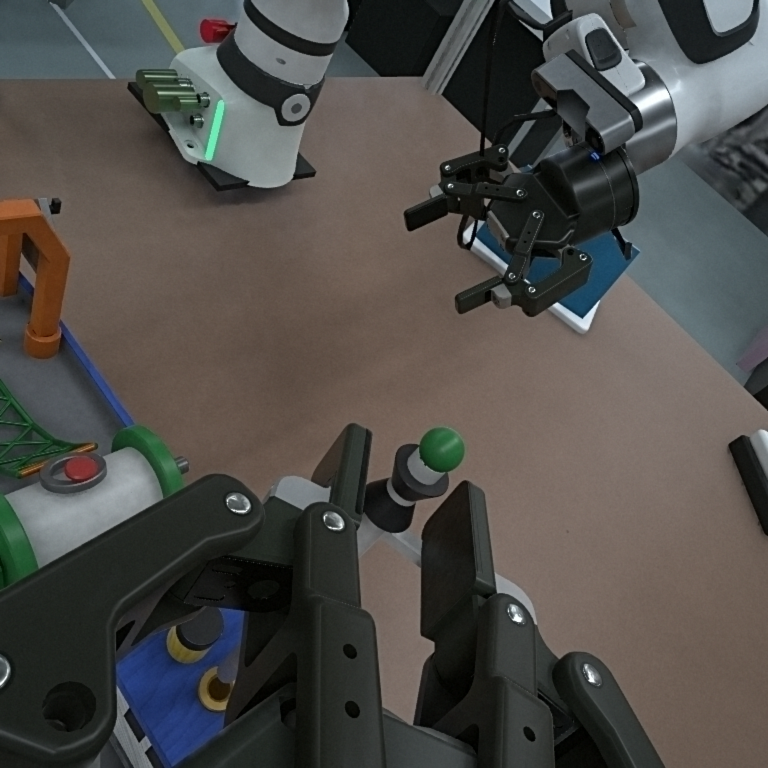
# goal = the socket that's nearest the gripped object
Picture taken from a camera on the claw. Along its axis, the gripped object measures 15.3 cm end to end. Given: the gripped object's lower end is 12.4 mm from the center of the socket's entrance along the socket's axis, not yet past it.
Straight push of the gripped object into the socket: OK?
Not yet. Tilt the gripped object's back end 3° to the left and 4° toward the bottom of the picture, pivoting on its leading end. Shift the gripped object 1.8 mm to the right and 1.4 mm toward the bottom of the picture. Then guide it straight in.
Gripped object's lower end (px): (225,673)
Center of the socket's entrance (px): (220,687)
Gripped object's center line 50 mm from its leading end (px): (278,618)
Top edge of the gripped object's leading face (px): (226,663)
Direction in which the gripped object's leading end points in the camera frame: [-0.50, 0.63, 0.60]
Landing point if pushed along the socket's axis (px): (216,683)
